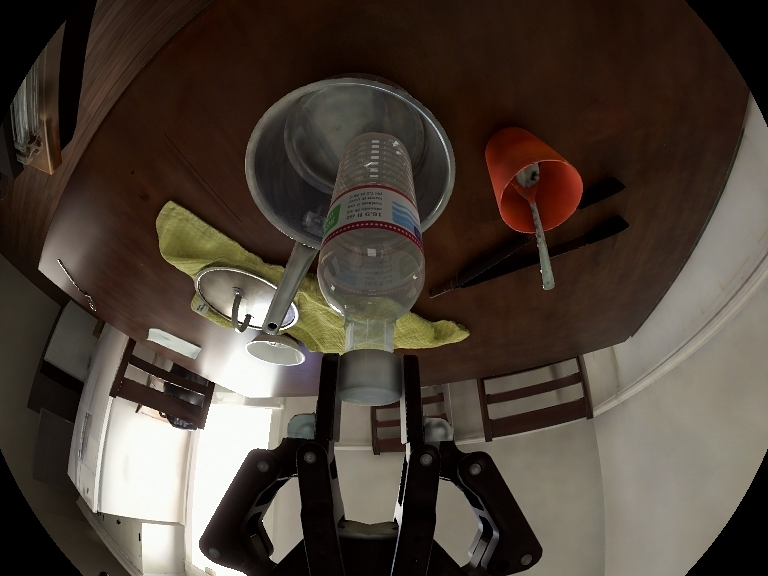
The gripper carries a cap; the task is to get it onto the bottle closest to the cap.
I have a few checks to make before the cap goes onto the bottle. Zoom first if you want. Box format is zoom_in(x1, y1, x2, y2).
zoom_in(300, 280, 420, 400)
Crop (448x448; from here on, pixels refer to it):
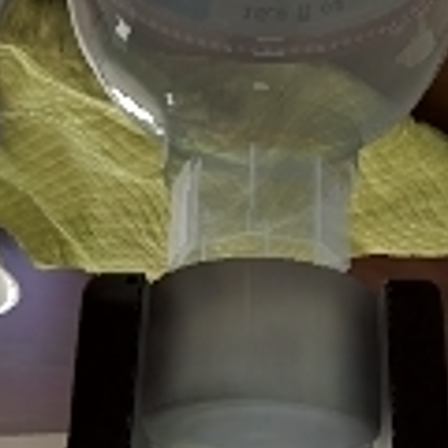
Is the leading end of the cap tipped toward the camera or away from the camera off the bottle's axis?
away
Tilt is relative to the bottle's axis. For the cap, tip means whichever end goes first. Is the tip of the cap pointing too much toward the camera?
No
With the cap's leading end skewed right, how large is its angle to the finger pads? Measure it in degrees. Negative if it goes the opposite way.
0.1
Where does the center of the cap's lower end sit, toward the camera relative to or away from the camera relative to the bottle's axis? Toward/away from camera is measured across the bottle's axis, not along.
toward
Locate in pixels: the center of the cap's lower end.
(259, 311)
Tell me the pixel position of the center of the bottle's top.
(257, 268)
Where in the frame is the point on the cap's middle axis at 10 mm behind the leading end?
(257, 386)
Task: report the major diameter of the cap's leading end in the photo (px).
242
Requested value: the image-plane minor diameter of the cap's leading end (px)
102
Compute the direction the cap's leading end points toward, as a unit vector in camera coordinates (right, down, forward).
[-0.01, -0.76, 0.65]
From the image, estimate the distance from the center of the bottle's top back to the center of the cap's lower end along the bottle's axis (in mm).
9.6
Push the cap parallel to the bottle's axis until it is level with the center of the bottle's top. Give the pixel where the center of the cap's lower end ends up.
(260, 241)
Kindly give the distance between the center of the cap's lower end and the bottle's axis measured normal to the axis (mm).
9.1
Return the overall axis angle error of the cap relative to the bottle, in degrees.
4.7
